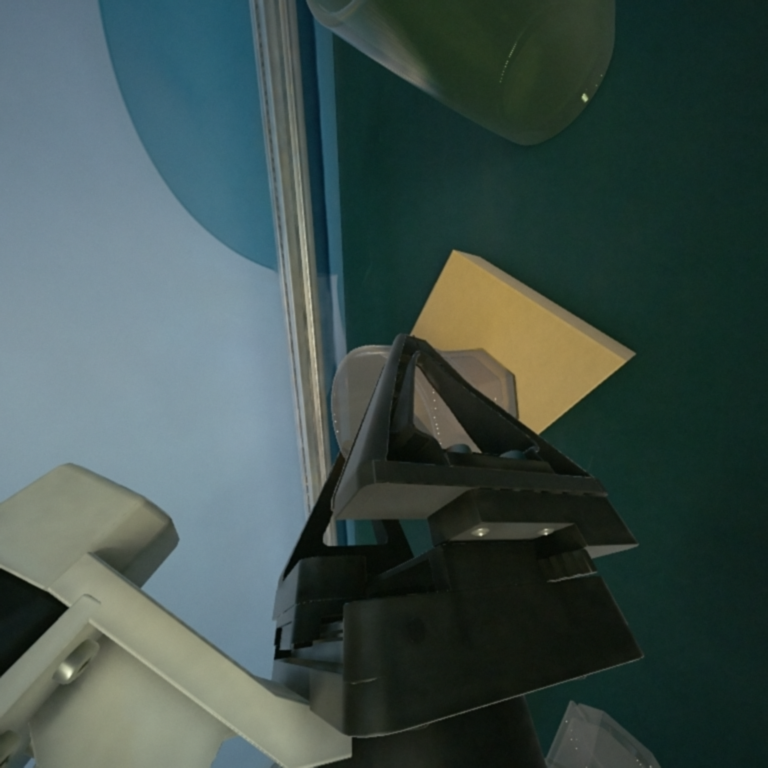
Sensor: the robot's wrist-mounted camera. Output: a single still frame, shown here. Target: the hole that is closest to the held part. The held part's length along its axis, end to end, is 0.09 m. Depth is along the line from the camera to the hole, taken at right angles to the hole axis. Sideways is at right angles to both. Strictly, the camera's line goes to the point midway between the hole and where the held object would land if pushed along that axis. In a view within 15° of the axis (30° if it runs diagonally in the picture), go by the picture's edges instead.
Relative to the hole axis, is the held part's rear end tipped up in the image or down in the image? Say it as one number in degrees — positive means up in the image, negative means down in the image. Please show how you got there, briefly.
Leading end at [470, 394]
50 mm back along its center line: [425, 410]
If it were straight, that would be at [426, 411]
The difference has a component of 0.7 px up in the image
At about 1.69 px/mm, that's 0.7 / 1.69 = 0.4 mm
Its rear end leans asin(0.4 / 50) = 0° that way
Final answer: 0

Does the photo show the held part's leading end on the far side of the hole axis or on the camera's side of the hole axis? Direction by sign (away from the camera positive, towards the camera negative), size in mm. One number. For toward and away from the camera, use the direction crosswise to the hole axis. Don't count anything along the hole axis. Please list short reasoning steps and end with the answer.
Leading end at [470, 394], hole at [468, 396]
Gap along the axis ≈ 2.6 mm
Pushed straight in, it lands at [472, 393]
Its miss has a component of 4.6 px towards the camera
Scale that way ≈ 1.19 px/mm
Offset = 4.6 / 1.19 = 3.9 mm
Final answer: -3.9
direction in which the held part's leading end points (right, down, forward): [0.76, -0.17, 0.63]
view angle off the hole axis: 34°
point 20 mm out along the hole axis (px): [453, 402]
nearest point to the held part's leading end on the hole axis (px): [467, 397]
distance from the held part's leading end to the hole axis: 3.9 mm
